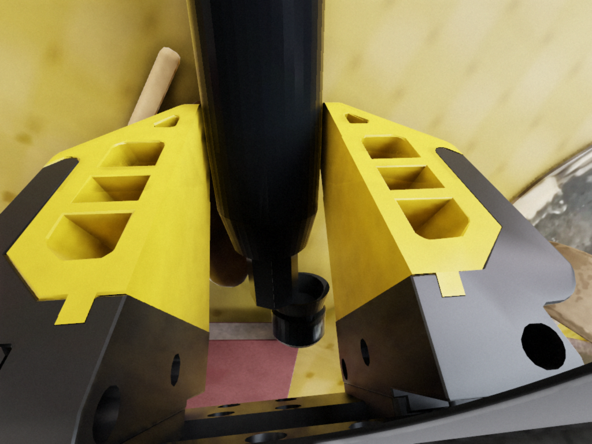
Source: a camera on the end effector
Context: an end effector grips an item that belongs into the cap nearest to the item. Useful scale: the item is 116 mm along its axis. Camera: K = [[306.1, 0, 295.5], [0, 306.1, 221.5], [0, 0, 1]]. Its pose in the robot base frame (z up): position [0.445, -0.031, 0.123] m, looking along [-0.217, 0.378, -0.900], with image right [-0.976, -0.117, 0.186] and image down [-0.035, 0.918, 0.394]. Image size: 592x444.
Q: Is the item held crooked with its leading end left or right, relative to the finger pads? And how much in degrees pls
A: right, 1°

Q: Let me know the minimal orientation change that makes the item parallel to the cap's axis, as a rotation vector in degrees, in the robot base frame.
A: [3, 0, -1]

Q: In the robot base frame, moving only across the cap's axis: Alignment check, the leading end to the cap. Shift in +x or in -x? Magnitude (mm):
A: -x, 11.2 mm

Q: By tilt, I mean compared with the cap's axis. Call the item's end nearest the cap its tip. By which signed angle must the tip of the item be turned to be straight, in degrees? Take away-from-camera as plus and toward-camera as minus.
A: -3°

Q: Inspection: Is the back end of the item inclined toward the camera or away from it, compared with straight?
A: The back end is inclined 3° toward the camera.

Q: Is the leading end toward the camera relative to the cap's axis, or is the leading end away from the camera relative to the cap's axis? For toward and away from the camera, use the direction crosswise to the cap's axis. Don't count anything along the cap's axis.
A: toward

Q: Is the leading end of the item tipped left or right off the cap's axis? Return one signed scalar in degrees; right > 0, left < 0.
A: 1

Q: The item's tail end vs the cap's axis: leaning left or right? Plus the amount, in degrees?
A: left, 1°

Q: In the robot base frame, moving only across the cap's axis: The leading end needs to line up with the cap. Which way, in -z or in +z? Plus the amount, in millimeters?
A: -z, 7.3 mm

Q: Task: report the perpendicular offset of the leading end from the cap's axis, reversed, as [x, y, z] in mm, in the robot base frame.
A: [-11.2, -1.4, -7.3]

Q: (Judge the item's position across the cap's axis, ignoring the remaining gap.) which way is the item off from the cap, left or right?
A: left

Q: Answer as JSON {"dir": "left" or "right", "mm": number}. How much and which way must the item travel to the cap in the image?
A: {"dir": "right", "mm": 10.1}

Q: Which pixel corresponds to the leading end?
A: (274, 293)

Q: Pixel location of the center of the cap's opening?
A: (298, 287)

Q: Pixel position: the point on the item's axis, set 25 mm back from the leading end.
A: (271, 238)

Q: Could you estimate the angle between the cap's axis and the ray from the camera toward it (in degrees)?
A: 54°

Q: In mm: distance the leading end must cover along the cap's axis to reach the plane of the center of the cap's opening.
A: 4.2 mm

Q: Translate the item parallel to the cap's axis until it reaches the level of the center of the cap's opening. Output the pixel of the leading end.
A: (274, 301)

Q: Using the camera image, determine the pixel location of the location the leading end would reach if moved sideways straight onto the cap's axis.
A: (299, 279)
